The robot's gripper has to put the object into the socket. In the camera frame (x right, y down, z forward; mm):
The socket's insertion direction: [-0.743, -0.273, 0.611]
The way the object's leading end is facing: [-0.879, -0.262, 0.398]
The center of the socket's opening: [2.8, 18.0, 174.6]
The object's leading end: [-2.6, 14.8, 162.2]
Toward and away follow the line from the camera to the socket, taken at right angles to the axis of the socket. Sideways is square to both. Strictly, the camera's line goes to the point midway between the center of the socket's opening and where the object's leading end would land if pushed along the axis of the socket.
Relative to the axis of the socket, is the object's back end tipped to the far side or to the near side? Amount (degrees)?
14° to the far side
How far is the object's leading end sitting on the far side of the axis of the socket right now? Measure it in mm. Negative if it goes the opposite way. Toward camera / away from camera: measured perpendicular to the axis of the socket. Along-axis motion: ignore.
-14
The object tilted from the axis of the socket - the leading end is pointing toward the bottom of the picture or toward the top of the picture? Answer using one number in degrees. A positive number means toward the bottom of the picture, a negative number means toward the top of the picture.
5
